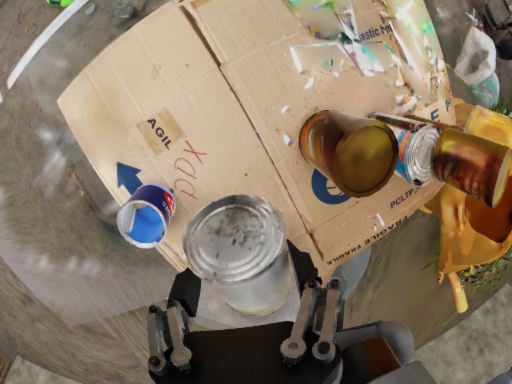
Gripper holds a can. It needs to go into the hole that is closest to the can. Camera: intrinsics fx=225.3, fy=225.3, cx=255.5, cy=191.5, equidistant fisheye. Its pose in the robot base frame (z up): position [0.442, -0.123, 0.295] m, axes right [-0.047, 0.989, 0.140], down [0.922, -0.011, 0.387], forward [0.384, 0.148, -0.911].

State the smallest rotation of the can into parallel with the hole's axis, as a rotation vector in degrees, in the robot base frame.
[-5, -2, -14]

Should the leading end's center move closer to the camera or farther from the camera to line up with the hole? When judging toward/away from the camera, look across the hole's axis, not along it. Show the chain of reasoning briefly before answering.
Leading end at [255, 282], hole at [254, 286]
Gap along the axis ≈ 29.9 mm
Pushed straight in, it lands at [253, 293]
Its miss has a component of 6.4 px closer to the camera
Scale that way ≈ 0.77 px/mm
Offset = 6.4 / 0.77 = 8.3 mm
Answer: Farther

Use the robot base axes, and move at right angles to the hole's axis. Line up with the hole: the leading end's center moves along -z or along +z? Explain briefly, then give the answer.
Move right ≈ -0.3 mm, along [0.10, 0.95, 0.29]
Move farther from the camera ≈ 8.3 mm, along [-0.32, 0.30, -0.90]
z: -0.3 × 0.29 + 8.3 × -0.9 = -7.6 mm
Answer: -z

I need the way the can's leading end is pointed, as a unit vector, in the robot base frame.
[0.90, 0.25, -0.37]

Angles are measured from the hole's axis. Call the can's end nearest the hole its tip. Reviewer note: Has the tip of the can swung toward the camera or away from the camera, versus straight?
The tip has swung 7° away from the camera.

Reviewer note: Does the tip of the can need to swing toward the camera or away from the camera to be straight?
The tip needs to swing 7° toward the camera.

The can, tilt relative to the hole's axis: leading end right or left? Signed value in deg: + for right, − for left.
+13

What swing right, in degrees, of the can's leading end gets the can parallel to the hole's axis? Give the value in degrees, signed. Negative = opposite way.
-13
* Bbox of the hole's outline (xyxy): [220, 259, 286, 317]
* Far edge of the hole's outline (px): [260, 259]
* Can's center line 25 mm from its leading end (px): [251, 273]
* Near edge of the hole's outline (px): [247, 317]
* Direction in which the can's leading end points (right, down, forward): [0.16, 0.68, 0.71]
